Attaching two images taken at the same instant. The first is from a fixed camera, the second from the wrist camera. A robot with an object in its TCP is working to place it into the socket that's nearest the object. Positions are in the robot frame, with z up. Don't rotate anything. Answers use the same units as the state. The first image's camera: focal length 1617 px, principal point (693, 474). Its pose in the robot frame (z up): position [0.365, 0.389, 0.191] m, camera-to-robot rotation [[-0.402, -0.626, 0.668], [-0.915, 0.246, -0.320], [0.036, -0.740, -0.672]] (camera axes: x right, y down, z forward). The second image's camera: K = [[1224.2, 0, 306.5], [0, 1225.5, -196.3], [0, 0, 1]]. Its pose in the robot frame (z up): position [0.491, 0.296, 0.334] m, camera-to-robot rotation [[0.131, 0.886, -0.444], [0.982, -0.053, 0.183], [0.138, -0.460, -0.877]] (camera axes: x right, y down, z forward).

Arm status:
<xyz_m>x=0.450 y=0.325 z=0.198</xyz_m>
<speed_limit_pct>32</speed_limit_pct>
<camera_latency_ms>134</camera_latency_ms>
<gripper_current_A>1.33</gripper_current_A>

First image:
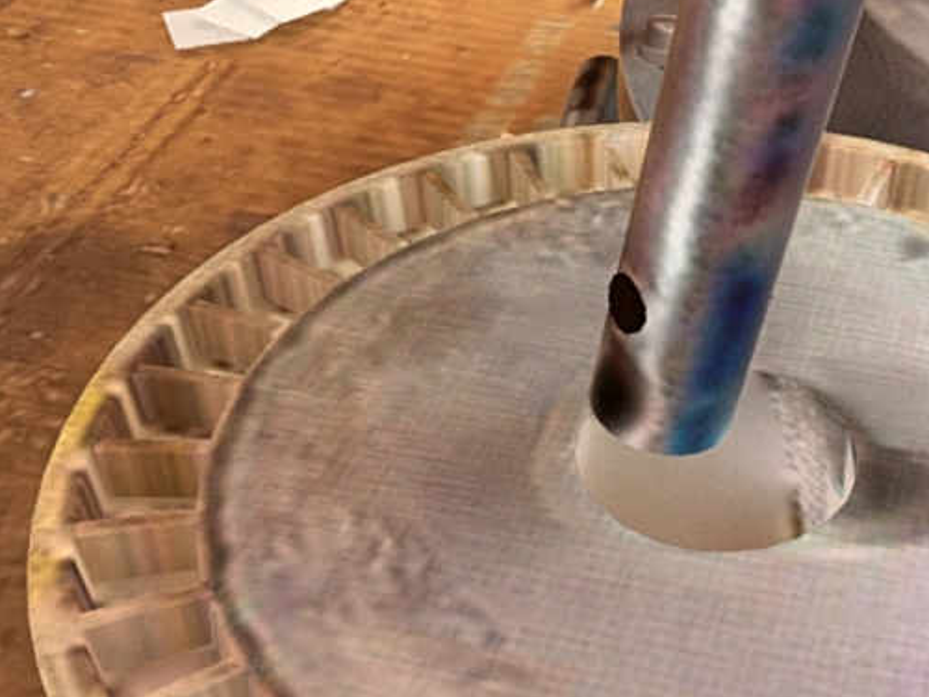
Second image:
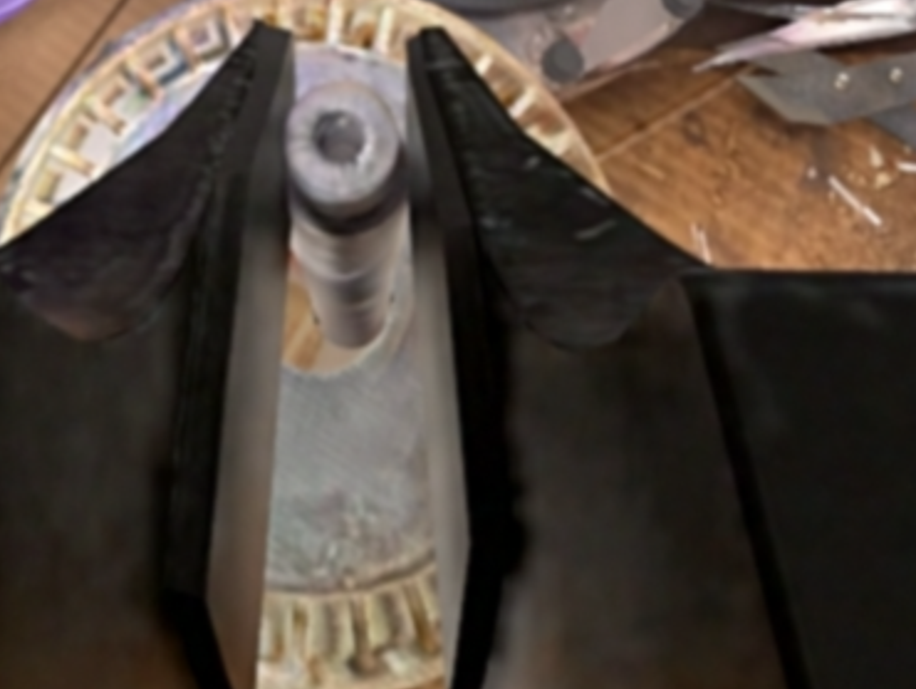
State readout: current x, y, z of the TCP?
x=0.450 y=0.325 z=0.198
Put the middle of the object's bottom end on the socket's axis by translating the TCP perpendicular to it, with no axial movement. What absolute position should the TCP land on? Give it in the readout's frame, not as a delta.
x=0.446 y=0.320 z=0.198
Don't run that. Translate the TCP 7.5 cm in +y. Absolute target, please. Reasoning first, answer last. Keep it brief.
Now at x=0.450 y=0.325 z=0.198
Move by x=0.000 y=0.075 z=0.000
x: 0.450 + 0.000 = 0.450
y: 0.325 + 0.075 = 0.400
z: 0.198 + 0.000 = 0.198
Answer: x=0.450 y=0.400 z=0.198
